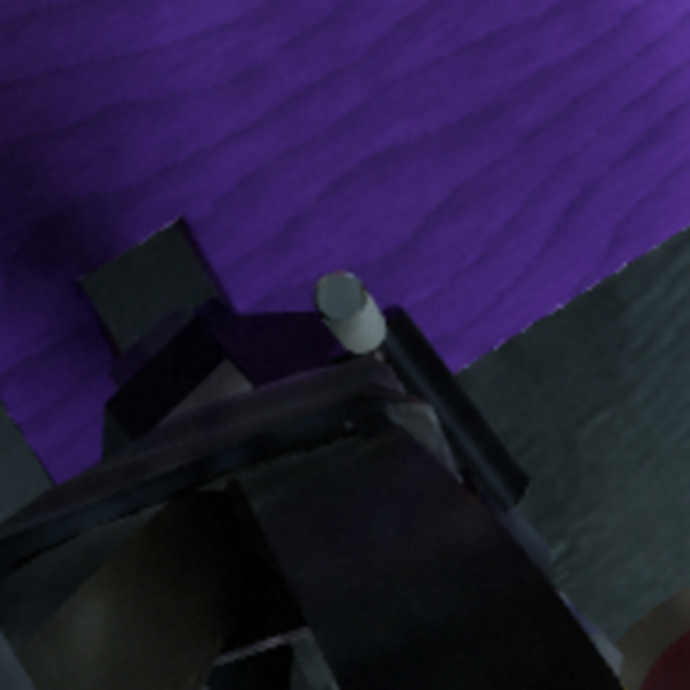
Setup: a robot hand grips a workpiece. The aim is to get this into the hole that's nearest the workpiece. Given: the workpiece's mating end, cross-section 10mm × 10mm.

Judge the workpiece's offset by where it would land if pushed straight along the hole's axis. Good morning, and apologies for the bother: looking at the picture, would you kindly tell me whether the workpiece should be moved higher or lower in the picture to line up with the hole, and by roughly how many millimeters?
Higher, by 5 mm
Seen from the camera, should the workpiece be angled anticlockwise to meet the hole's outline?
No
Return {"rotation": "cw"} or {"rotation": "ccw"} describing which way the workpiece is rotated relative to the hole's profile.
{"rotation": "ccw"}
